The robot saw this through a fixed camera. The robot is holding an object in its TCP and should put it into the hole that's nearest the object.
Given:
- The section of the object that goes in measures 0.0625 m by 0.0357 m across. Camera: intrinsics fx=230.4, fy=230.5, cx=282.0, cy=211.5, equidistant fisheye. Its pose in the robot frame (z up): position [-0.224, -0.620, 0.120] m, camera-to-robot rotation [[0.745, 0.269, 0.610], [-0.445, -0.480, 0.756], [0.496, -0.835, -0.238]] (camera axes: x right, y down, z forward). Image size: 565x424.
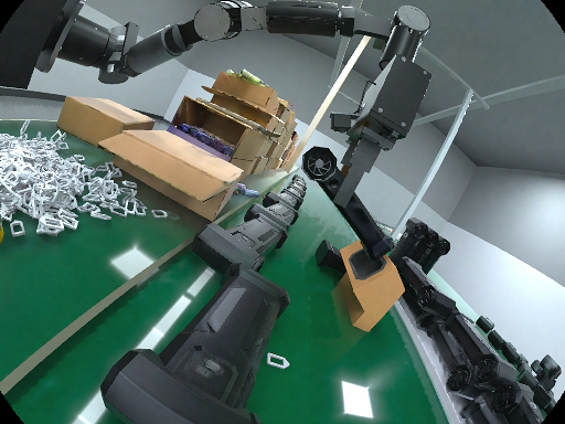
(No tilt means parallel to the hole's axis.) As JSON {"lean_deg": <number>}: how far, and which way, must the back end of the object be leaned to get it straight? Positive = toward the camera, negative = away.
{"lean_deg": 3}
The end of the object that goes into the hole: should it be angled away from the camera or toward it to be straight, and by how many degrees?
Away from the camera, 3°
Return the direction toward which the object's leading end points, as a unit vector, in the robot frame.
[0.73, -0.58, -0.36]
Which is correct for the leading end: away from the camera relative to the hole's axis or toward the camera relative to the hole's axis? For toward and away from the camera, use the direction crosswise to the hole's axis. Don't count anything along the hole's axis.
Away
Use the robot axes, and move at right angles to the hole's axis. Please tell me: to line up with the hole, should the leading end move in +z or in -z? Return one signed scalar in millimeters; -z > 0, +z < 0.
21
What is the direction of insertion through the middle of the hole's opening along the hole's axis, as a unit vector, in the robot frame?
[0.72, -0.50, -0.48]
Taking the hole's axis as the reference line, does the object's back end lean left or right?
Left
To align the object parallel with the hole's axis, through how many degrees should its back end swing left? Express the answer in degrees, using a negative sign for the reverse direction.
-8
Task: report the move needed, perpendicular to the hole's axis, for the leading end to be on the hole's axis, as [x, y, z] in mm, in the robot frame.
[-14.3, -0.4, -20.9]
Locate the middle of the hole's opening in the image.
(366, 261)
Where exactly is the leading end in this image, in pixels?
(378, 246)
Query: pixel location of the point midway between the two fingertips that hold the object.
(336, 200)
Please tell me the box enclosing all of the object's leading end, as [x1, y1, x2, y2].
[363, 233, 394, 260]
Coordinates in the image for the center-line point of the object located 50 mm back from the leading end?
(358, 217)
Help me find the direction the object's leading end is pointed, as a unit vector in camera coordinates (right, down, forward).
[0.62, 0.78, 0.09]
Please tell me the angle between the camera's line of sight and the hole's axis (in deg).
59 deg
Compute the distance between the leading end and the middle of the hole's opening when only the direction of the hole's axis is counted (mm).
6 mm
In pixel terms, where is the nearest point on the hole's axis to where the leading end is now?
(364, 257)
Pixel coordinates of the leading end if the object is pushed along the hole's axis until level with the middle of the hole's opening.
(379, 249)
